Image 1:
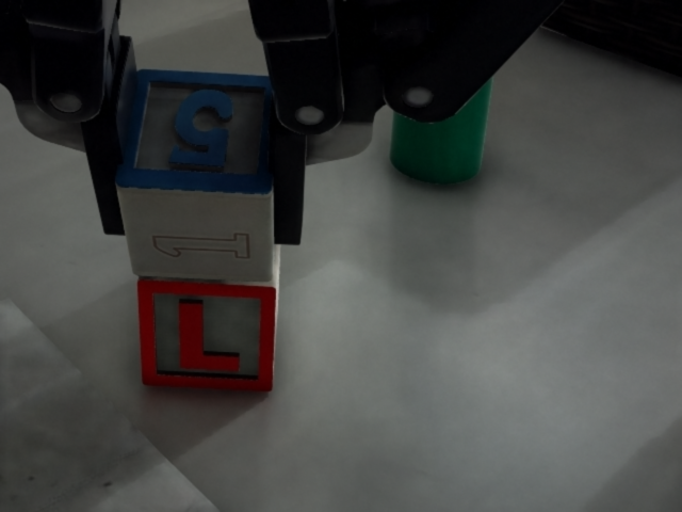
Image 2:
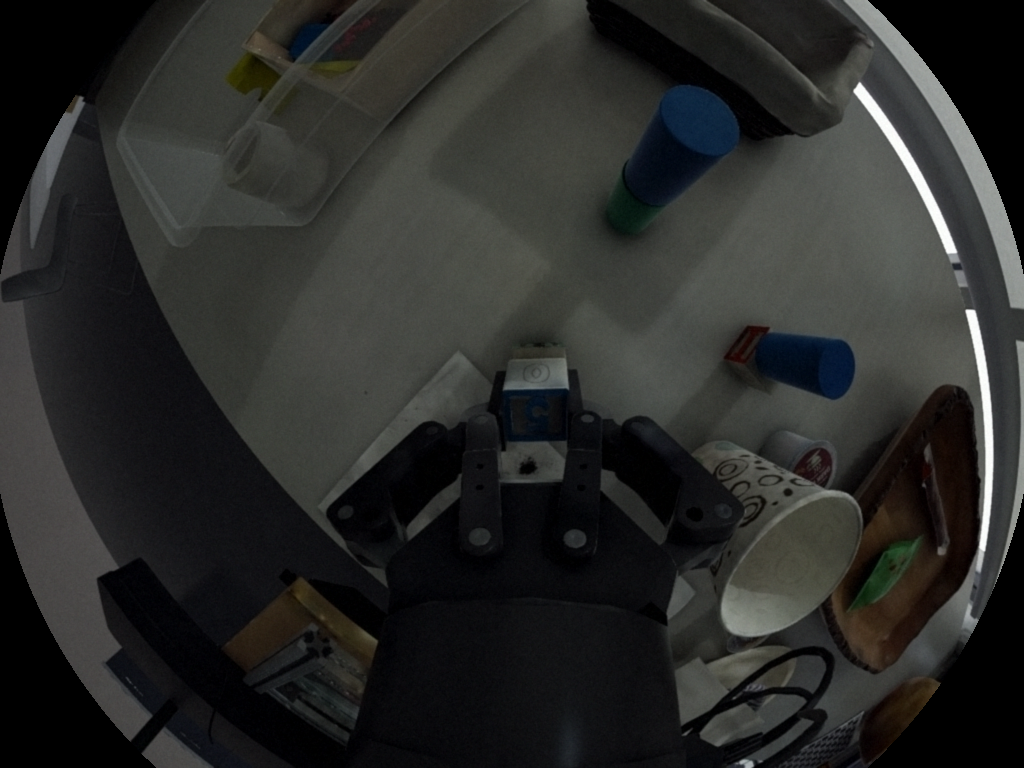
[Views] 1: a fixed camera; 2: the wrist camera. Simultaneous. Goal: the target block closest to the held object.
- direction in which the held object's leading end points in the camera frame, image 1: [-0.05, 0.56, 0.82]
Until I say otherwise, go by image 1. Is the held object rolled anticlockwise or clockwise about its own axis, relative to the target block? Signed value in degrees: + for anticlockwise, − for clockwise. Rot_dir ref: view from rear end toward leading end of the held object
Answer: -1
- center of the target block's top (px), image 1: (213, 243)
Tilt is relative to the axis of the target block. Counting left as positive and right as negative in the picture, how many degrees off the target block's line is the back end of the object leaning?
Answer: 3°
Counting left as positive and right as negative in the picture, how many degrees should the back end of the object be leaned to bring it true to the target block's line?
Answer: -3°
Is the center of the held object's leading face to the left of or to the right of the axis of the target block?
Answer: left
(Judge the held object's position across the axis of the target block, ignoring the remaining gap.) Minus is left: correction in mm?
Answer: 1 mm
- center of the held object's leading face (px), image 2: (538, 383)
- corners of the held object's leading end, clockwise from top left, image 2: (508, 359), (566, 357), (565, 406), (512, 407)
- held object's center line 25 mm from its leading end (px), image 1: (202, 145)
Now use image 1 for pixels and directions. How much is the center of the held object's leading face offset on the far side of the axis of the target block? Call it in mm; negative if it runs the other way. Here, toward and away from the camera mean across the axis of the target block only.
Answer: -3
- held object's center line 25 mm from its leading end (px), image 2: (537, 412)
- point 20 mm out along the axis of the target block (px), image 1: (213, 164)
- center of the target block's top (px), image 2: (539, 374)
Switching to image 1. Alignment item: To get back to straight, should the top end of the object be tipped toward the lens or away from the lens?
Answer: The top end should be tipped 21° away from the lens.
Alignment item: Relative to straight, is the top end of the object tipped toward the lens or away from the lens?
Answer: The top end is tipped 21° toward the lens.
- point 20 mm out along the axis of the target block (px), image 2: (538, 381)
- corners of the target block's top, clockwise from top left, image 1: (155, 204), (282, 211), (276, 287), (136, 280)
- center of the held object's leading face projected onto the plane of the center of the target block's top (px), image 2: (538, 381)
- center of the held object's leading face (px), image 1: (208, 221)
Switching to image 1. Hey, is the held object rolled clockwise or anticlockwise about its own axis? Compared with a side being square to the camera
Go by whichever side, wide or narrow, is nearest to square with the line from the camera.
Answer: clockwise
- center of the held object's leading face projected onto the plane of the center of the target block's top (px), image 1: (208, 252)
